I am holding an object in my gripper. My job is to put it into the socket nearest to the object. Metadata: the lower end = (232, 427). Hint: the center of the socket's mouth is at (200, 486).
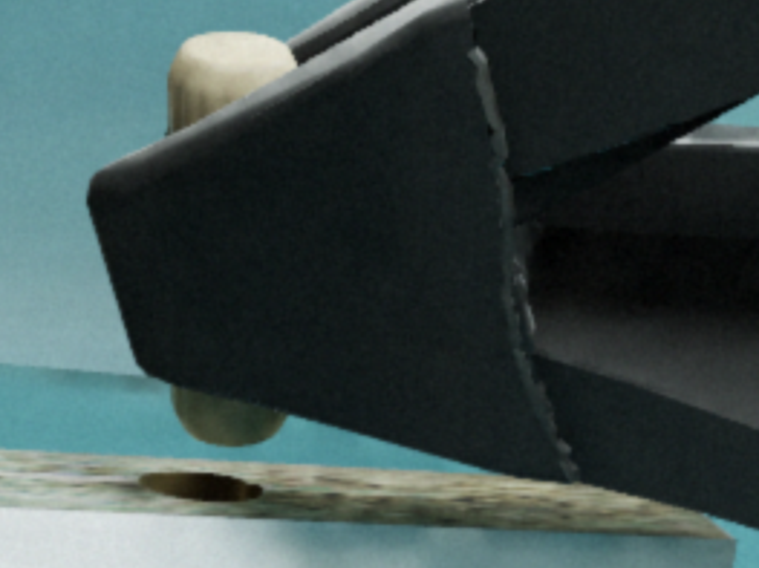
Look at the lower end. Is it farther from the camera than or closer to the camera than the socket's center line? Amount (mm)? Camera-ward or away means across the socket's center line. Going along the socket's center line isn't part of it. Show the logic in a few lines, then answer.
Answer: Lower end at (232, 427), socket at (200, 486)
Gap along the axis ≈ 4.3 mm
Pushed straight in, it lands at (228, 491)
Its miss has a component of 3.2 px closer to the camera
Scale that way ≈ 3.66 px/mm
Offset = 3.2 / 3.66 = 0.9 mm
=> 0.9 mm closer
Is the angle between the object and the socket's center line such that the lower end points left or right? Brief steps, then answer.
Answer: Lower end at (232, 427)
20 mm back along its center line: (234, 125)
If it were straight, that would be at (251, 108)
The difference has a component of 15.9 px left
At about 16.88 px/mm, that's 15.9 / 16.88 = 0.9 mm
Its tail end leans asin(0.9 / 20) = 3° that way, so its lower end points right
=> Right
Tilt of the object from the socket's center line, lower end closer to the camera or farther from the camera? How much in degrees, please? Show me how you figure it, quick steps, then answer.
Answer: If it were straight, the object would be seen about 78° from end-on
It's seen about 62° from end-on
Its tail end leans 78 - 62 = 16° closer to the camera, so its lower end points farther from the camera
=> 16° farther
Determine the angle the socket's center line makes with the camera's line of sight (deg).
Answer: 76
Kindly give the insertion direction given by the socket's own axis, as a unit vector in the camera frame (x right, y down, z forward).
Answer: [-0.11, 0.94, 0.32]
